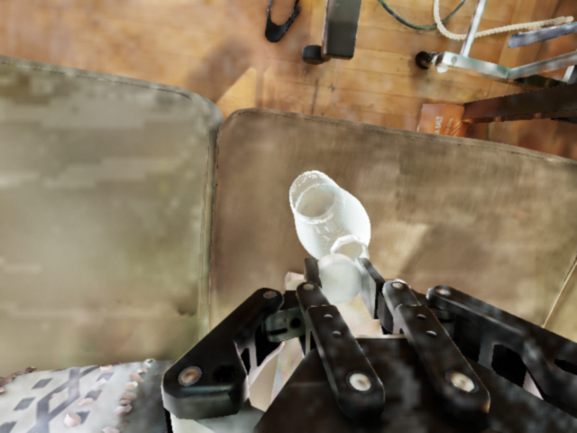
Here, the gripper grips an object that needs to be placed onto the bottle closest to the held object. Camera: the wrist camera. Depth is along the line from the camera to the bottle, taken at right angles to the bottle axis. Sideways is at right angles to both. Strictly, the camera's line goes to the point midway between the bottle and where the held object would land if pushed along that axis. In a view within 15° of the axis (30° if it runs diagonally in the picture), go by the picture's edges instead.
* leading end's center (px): [335, 275]
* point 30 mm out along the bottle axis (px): [366, 281]
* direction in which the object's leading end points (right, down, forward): [-0.01, -0.15, 0.99]
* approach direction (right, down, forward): [-0.04, -0.30, 0.95]
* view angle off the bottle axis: 31°
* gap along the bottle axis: 5.0 mm
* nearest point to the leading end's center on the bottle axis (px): [353, 260]

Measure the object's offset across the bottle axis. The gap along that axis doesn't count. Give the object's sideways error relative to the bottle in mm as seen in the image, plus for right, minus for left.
-15.0 mm

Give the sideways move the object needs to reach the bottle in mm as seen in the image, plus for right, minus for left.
+15.0 mm

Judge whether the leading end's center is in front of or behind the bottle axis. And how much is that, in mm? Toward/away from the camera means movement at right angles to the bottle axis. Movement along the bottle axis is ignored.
4.4 mm behind

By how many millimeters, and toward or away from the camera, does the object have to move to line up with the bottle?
4.4 mm toward the camera.

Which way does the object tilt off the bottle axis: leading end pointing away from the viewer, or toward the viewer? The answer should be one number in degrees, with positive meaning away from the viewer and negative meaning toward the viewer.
9

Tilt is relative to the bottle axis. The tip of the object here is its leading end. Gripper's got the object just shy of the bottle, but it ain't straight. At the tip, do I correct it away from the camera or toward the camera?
Toward
